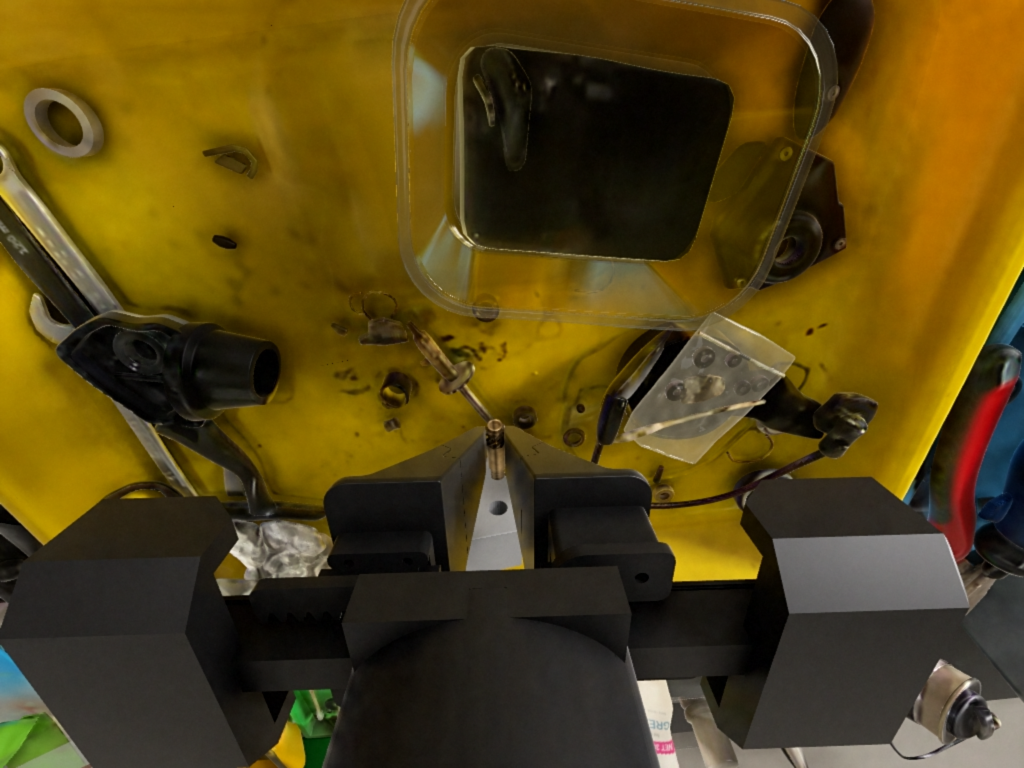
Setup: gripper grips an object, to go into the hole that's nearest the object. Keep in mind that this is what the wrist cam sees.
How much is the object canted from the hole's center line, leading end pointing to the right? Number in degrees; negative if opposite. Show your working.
Leading end at [497, 473]
30 mm back along its center line: [495, 429]
If it were straight, that would be at [496, 419]
The difference has a component of 1.6 px to the left
At about 2.49 px/mm, that's 1.6 / 2.49 = 0.6 mm
Its tail end leans asin(0.6 / 30) = 1° that way, so its leading end points to the right
Final answer: 1
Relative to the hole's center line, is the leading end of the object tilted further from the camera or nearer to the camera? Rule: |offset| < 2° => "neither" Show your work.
If it were straight, the object would be seen about 46° from end-on
It's seen about 35° from end-on
Its tail end leans 46 - 35 = 11° nearer to the camera, so its leading end points further from the camera
Final answer: Further
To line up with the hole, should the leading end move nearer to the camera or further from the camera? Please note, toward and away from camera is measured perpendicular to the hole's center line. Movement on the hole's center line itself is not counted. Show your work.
Leading end at [497, 473], hole at [498, 507]
Gap along the axis ≈ 12.9 mm
Pushed straight in, it lands at [497, 494]
Its miss has a component of 13.4 px further from the camera
Scale that way ≈ 1.67 px/mm
Offset = 13.4 / 1.67 = 8.0 mm
Final answer: Nearer
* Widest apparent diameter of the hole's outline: 19 px
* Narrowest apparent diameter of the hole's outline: 15 px
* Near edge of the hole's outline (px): [498, 515]
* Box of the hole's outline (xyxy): [488, 500, 507, 515]
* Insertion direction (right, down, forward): [0.00, 0.85, 0.53]
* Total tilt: 12°
